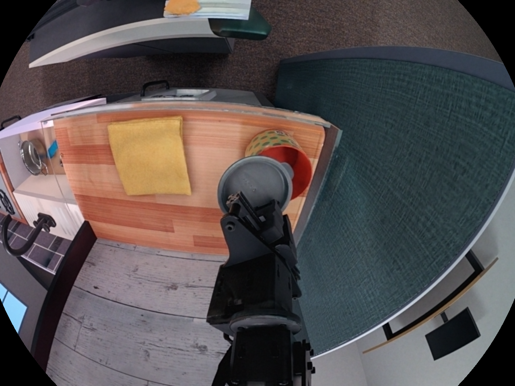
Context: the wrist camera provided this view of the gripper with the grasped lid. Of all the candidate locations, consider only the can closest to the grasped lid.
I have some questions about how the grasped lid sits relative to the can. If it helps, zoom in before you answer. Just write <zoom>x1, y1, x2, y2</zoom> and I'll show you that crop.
<zoom>160, 80, 340, 260</zoom>
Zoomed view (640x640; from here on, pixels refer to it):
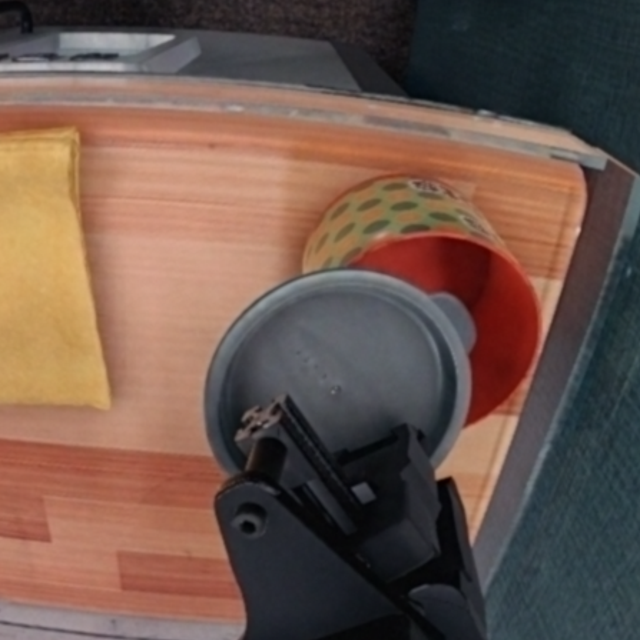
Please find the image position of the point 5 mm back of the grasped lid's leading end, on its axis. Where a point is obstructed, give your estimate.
(341, 402)
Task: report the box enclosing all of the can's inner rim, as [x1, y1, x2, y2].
[311, 236, 538, 436]
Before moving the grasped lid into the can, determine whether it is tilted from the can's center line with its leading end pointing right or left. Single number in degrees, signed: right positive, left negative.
-11
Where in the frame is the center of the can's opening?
(427, 344)
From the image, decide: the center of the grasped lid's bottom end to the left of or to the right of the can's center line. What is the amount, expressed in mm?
left, 25 mm
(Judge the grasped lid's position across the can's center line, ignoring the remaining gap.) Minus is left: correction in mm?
25 mm
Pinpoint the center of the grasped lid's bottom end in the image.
(336, 394)
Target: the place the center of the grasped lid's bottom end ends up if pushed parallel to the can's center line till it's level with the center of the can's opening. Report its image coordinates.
(333, 363)
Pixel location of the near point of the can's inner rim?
(408, 238)
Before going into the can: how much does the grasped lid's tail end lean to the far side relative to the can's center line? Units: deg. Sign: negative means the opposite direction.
-8
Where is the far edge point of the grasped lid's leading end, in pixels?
(363, 484)
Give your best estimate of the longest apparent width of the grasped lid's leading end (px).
225 px
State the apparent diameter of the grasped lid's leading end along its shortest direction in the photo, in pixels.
201 px
